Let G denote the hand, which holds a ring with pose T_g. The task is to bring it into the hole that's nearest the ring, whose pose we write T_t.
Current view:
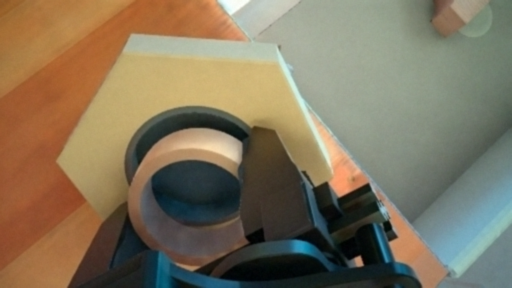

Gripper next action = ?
Swing the ring's tail end 5 degrees to the right and 6 degrees away from the viewer, pivoting on its leading end. Shift the ring 2.1 mm to the left and 2.3 mm toward the viewer. Then guide it straight in.
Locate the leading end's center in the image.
[202, 185]
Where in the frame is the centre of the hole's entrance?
[197, 170]
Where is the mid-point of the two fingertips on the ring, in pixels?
[202, 186]
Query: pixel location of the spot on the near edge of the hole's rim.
[203, 112]
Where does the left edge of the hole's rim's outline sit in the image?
[131, 163]
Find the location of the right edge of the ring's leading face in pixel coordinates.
[265, 194]
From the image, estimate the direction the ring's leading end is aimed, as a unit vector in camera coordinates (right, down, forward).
[0.04, -0.41, 0.91]
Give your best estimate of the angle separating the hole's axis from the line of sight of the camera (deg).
34 degrees
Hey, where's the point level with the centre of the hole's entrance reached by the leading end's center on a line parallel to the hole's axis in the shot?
[203, 176]
